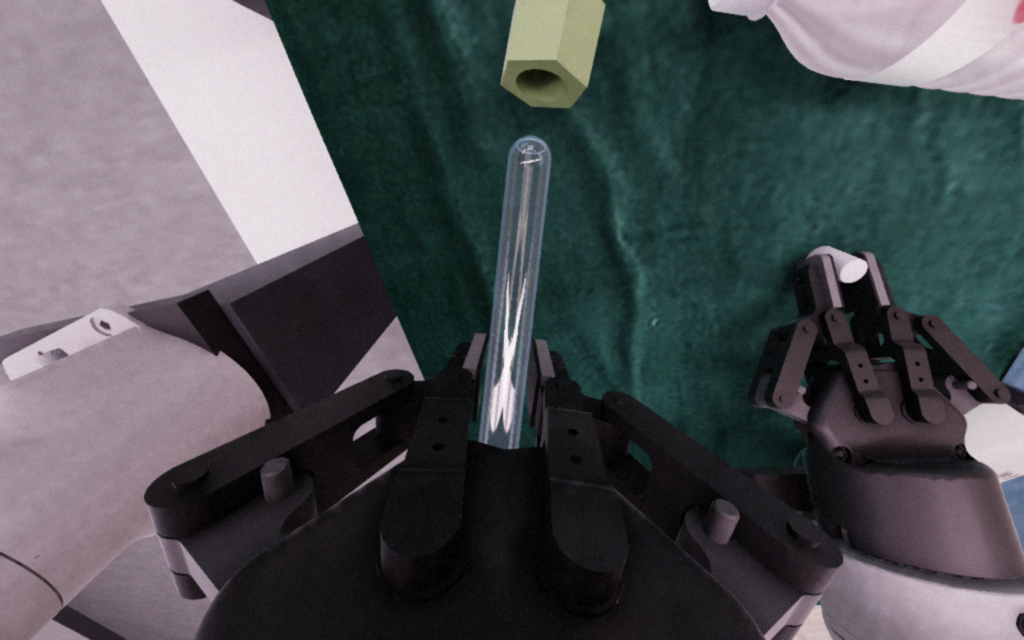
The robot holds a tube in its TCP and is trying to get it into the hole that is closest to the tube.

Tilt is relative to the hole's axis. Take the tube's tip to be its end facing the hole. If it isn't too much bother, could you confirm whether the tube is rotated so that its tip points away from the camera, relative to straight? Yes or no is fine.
Yes
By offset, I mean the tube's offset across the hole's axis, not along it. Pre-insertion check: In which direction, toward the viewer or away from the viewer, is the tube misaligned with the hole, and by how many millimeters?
Toward the viewer, 2 mm
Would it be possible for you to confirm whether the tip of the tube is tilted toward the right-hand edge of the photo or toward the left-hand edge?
It is tilted toward the left-hand edge.
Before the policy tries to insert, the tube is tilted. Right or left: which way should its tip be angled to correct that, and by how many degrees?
Right, 5 degrees
